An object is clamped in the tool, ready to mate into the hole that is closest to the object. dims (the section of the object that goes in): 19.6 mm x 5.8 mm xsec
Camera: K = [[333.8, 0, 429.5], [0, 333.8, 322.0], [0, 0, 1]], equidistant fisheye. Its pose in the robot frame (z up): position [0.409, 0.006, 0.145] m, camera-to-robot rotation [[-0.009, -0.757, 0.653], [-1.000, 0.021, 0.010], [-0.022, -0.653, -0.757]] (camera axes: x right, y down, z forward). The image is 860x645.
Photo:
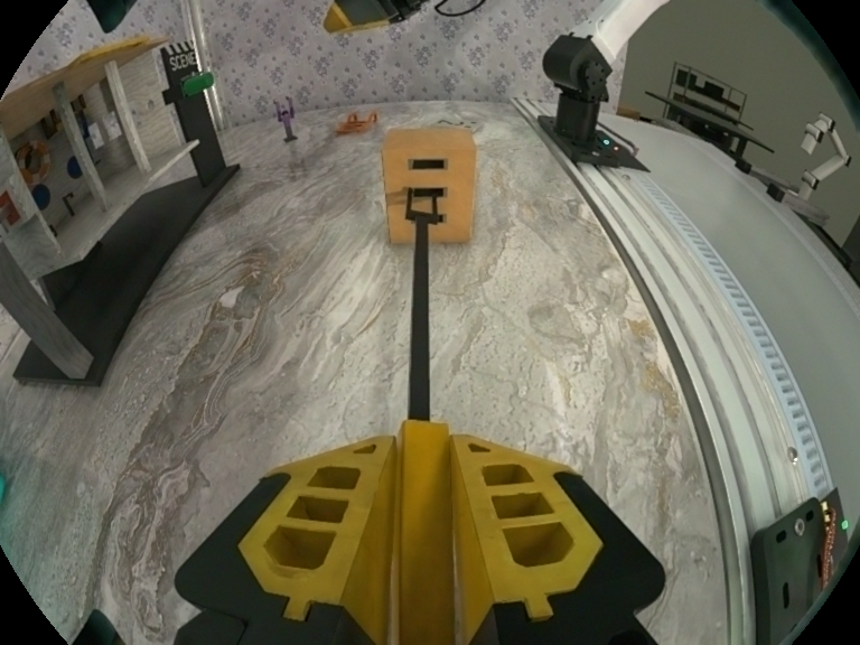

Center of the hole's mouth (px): (428, 192)
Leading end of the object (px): (422, 193)
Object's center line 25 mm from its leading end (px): (422, 211)
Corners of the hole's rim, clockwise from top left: (412, 188), (443, 188), (443, 196), (413, 197)
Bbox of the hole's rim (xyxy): [412, 188, 443, 197]
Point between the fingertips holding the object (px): (422, 441)
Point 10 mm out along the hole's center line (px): (428, 199)
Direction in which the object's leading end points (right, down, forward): [-0.01, -0.75, 0.66]
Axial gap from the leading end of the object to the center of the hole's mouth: 0.5 mm
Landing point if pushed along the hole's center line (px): (422, 192)
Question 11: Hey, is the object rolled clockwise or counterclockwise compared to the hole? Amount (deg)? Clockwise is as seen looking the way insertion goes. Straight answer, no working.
13.4 degrees clockwise
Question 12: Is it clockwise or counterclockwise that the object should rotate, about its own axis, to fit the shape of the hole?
Counterclockwise
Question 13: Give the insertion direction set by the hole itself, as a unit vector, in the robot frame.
[1.00, 0.00, 0.00]
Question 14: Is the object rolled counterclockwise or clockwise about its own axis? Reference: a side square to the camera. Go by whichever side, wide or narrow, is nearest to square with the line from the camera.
Clockwise
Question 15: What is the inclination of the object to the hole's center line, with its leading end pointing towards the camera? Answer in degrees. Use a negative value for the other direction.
-0.7
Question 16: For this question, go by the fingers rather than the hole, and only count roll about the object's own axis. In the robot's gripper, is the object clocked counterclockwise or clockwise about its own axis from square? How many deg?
12.7 degrees clockwise
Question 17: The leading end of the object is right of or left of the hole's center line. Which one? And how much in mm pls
4.0 mm left
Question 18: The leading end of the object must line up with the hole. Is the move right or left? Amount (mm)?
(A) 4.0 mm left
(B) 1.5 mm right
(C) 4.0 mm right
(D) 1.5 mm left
C
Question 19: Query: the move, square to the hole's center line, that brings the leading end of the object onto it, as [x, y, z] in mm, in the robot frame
[0.0, -4.0, 0.0]
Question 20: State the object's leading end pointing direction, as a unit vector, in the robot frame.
[1.00, 0.00, -0.01]
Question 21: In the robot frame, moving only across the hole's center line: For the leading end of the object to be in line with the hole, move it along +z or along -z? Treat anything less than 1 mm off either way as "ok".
ok
